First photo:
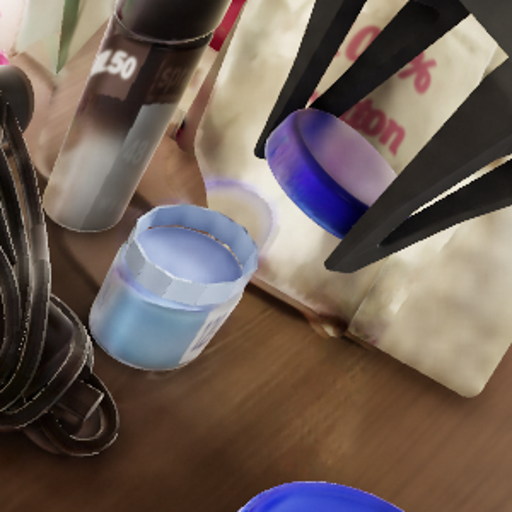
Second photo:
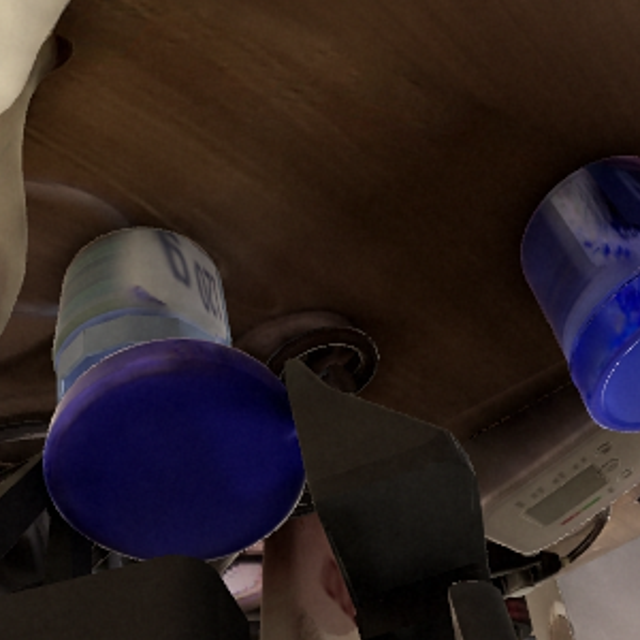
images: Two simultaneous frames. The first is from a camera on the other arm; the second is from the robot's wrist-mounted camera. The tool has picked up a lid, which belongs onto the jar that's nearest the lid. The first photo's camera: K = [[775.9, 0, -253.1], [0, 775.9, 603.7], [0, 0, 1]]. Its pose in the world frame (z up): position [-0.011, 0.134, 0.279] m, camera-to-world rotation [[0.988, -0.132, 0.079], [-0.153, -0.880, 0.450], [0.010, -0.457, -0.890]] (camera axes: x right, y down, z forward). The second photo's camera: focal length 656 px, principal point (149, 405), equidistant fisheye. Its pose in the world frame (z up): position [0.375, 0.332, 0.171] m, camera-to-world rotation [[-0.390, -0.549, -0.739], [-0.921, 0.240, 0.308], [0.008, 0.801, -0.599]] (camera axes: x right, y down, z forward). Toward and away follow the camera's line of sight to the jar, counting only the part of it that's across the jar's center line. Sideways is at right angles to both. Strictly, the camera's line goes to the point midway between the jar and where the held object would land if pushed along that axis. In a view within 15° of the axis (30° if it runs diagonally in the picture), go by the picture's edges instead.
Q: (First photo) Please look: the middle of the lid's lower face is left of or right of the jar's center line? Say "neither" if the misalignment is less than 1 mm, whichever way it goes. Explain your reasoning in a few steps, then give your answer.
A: Leading end at (320, 192), jar at (196, 243)
Gap along the axis ≈ 34.8 mm
Pushed straight on, it lands at (266, 268)
Its miss has a component of 73.3 px right
Scale that way ≈ 2.44 px/mm
Offset = 73.3 / 2.44 = 30.0 mm
Final answer: right
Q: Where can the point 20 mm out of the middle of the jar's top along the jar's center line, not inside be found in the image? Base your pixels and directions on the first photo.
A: (221, 201)
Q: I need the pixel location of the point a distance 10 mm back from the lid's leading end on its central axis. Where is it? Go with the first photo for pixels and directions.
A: (346, 169)
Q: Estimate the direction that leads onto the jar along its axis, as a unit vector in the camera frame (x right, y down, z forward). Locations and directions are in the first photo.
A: [-0.01, 0.46, 0.89]
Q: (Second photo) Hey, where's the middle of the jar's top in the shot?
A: (143, 400)
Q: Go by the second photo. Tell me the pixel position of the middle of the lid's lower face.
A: (178, 443)
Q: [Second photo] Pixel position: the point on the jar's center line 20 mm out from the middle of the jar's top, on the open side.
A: (143, 456)
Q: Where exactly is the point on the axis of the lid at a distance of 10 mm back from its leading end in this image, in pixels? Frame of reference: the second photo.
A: (177, 470)
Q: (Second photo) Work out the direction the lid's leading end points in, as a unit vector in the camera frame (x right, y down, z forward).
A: [0.05, -0.57, 0.82]
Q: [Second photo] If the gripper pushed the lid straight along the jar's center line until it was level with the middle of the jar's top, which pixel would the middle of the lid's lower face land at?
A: (173, 334)
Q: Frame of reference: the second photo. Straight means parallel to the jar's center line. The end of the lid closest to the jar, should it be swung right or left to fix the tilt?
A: It should be swung left.
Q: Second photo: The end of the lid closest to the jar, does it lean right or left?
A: It leans right.
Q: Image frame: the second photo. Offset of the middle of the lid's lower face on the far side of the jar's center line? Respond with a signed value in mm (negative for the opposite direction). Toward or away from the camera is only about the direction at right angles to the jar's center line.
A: -28.9
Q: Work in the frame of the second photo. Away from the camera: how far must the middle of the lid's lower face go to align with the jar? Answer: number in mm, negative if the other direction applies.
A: 28.9
